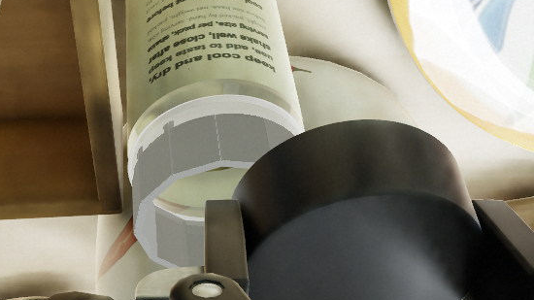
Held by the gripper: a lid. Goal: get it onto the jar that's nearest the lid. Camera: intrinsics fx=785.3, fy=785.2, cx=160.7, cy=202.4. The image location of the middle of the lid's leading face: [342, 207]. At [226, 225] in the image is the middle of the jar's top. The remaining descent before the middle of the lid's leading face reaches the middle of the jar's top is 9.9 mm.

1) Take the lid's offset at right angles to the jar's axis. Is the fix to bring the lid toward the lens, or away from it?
Away from the lens, 11.1 mm.
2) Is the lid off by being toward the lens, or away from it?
Toward the lens, 11.1 mm.
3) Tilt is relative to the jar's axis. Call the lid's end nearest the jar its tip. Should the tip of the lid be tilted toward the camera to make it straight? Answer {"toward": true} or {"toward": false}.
{"toward": true}
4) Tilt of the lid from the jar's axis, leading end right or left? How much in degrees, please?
0 degrees
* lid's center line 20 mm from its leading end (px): [360, 280]
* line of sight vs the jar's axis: 50 degrees
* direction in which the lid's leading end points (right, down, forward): [-0.02, -0.71, 0.70]
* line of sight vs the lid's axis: 47 degrees
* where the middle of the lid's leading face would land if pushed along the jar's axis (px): [333, 174]
